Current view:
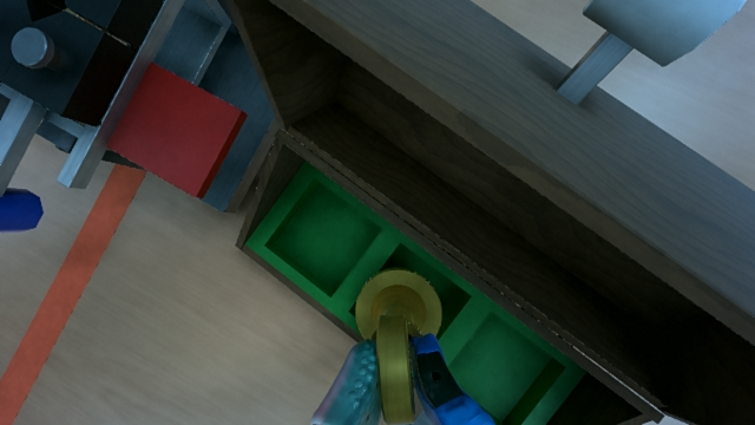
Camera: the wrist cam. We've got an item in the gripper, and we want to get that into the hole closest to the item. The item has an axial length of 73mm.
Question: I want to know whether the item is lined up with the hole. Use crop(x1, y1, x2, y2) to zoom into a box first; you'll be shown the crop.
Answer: crop(250, 165, 510, 425)
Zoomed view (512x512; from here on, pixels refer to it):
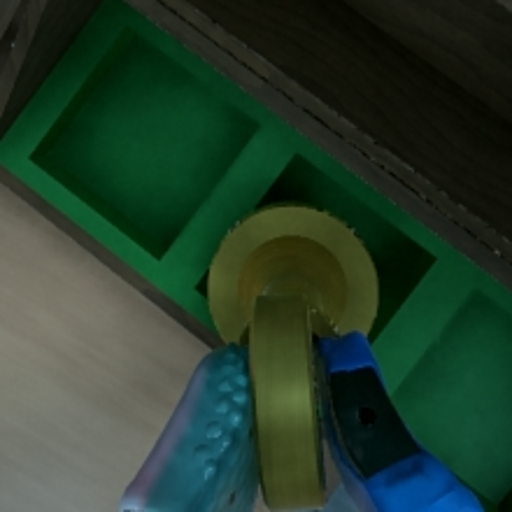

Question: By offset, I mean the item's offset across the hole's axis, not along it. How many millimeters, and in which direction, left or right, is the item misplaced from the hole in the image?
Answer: 5.4 mm, left

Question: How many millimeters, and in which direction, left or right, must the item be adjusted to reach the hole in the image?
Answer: 5.4 mm, right

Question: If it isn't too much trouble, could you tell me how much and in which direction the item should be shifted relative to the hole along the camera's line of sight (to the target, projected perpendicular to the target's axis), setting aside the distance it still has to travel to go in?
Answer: 1.4 mm toward the camera

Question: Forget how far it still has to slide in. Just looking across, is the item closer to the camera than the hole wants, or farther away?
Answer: farther away
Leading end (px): (292, 284)
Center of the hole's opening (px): (314, 273)
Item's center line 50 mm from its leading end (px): (289, 369)
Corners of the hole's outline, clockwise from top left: (296, 150), (438, 258), (332, 398), (192, 288)
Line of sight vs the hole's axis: 15.4°
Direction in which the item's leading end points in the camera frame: [0.08, 0.04, 1.00]
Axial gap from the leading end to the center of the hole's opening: 3.7 mm
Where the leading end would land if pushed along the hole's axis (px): (292, 279)
